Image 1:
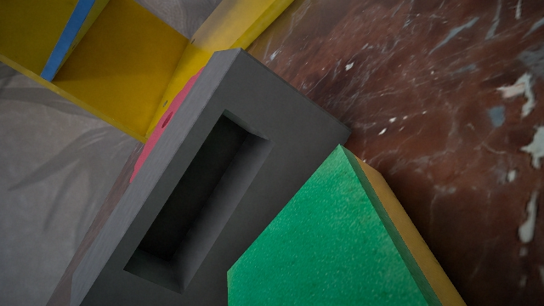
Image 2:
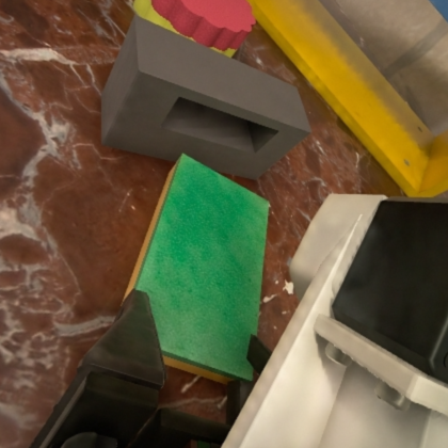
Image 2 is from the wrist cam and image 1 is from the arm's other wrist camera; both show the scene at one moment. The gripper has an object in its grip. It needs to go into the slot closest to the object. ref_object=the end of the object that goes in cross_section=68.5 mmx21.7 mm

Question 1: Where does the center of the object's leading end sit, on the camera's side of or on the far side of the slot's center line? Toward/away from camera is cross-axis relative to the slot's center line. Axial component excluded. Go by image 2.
far side

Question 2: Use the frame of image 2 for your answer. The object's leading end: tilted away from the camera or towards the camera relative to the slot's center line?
away

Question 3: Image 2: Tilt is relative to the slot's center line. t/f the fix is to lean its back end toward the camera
false

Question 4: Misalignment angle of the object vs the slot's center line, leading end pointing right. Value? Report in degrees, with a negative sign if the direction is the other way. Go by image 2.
16.0

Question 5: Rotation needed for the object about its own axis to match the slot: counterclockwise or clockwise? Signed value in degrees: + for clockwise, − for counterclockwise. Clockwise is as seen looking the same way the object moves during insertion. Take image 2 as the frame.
1.1
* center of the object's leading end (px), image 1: [301, 223]
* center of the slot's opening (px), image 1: [202, 203]
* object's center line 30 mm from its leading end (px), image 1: [317, 278]
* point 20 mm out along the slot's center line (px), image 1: [215, 218]
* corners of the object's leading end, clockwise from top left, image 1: [338, 143], [380, 172], [269, 291], [227, 271]
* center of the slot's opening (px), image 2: [222, 129]
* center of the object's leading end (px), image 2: [219, 186]
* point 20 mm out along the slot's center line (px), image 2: [227, 155]
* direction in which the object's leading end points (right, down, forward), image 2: [0.16, -0.77, 0.62]
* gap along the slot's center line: 21.2 mm
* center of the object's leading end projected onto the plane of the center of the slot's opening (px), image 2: [215, 161]
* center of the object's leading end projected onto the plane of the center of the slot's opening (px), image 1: [280, 208]

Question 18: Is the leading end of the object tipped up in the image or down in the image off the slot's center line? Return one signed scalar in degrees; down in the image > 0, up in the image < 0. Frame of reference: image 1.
-17.1
